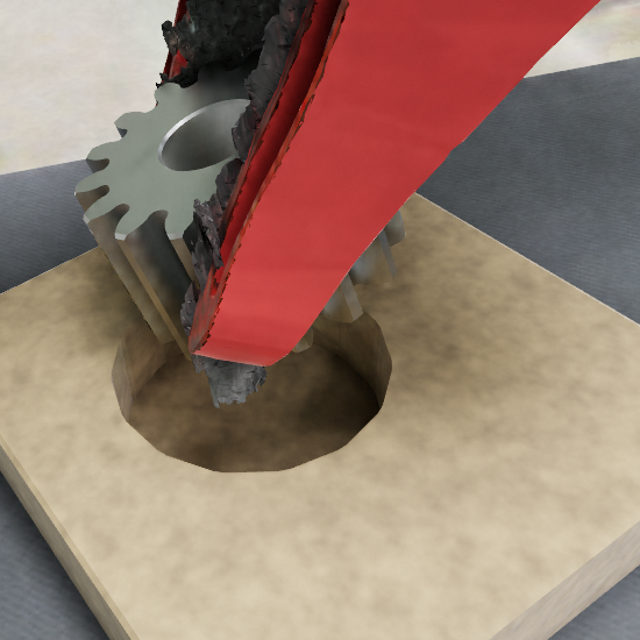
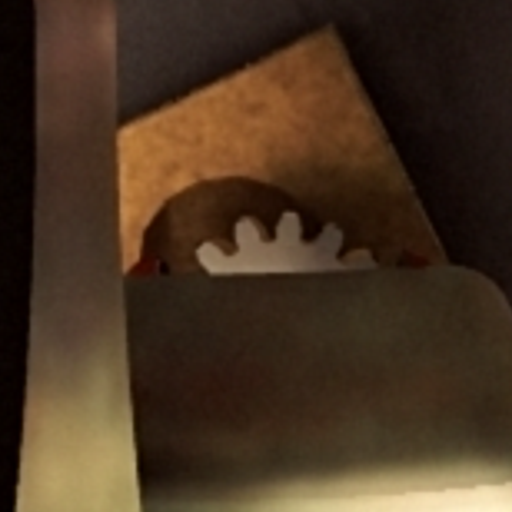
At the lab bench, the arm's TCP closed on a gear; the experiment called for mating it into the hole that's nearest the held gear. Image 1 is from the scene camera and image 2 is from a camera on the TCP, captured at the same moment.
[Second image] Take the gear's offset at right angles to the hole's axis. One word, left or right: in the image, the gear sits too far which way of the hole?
right
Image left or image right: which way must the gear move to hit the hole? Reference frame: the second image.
Image left
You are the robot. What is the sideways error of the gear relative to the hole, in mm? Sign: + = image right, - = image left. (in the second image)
+12.4 mm
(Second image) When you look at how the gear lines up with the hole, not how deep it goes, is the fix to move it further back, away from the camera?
No
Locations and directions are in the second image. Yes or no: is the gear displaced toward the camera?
No
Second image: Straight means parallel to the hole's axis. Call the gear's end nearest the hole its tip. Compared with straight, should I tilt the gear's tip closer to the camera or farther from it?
Closer to the camera.
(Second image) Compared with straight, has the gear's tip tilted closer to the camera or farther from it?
Farther from the camera.
